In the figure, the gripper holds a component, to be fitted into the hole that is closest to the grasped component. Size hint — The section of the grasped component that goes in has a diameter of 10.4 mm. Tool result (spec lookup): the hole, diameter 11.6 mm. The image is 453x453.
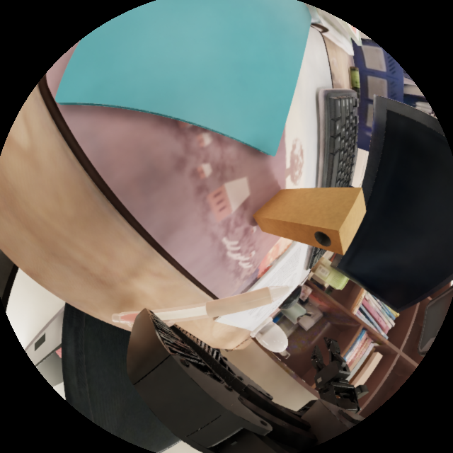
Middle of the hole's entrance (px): (322, 239)
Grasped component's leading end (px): (292, 287)
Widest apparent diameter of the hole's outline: 17 px
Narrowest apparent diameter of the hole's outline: 10 px
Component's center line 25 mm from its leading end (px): (251, 300)
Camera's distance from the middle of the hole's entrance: 10.9 cm
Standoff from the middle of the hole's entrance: 35.2 mm
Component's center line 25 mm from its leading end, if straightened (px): (262, 318)
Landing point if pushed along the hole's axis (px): (325, 245)
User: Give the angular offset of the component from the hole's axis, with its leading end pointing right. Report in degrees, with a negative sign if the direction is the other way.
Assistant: 30
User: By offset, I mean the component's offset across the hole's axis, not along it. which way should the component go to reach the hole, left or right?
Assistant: left
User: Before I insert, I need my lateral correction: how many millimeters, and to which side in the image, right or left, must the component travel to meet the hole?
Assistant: 3.9 mm, left
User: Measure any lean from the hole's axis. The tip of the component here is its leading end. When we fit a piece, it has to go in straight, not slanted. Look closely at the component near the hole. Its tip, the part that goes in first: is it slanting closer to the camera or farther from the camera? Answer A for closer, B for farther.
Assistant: A
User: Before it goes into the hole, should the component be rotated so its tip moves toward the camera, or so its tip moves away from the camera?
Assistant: It should be rotated so its tip moves away from the camera.
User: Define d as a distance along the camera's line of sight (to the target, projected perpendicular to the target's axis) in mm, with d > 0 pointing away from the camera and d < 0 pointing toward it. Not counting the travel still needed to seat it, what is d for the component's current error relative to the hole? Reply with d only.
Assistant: 3.8
